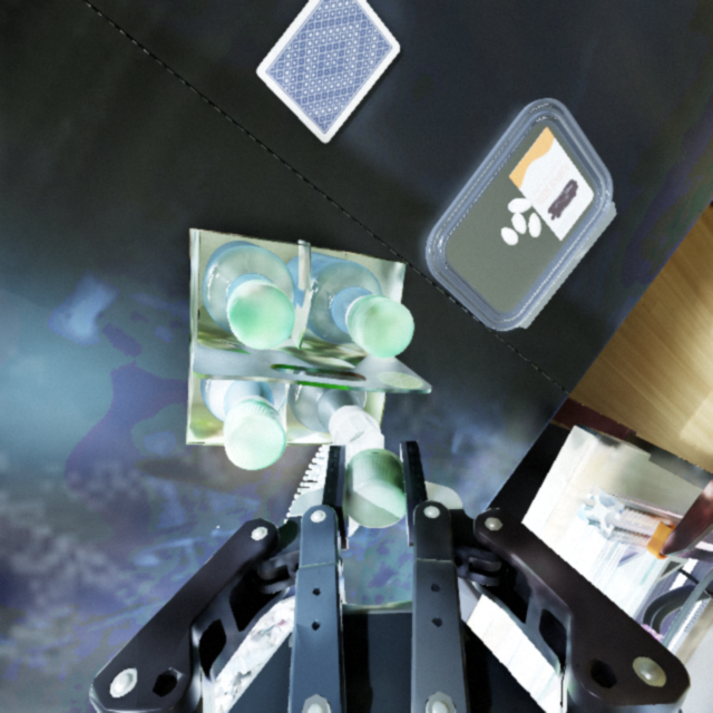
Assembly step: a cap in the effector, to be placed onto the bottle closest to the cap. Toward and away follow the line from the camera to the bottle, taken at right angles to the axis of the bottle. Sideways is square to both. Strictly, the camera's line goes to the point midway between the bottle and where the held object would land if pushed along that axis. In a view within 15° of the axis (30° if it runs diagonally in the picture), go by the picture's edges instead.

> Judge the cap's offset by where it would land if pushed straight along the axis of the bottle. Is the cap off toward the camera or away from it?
away

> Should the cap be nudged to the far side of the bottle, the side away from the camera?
No

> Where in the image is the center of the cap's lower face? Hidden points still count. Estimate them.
(375, 470)

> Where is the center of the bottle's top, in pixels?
(364, 447)

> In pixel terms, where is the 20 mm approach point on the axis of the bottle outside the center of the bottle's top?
(379, 470)

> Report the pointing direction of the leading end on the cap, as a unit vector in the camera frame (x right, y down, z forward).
[0.03, -0.44, 0.90]

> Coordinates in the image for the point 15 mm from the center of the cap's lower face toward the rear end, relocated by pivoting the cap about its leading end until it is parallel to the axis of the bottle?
(388, 491)

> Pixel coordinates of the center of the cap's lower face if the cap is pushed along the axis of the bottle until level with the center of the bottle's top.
(363, 452)

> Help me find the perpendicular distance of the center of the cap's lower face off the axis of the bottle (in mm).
3
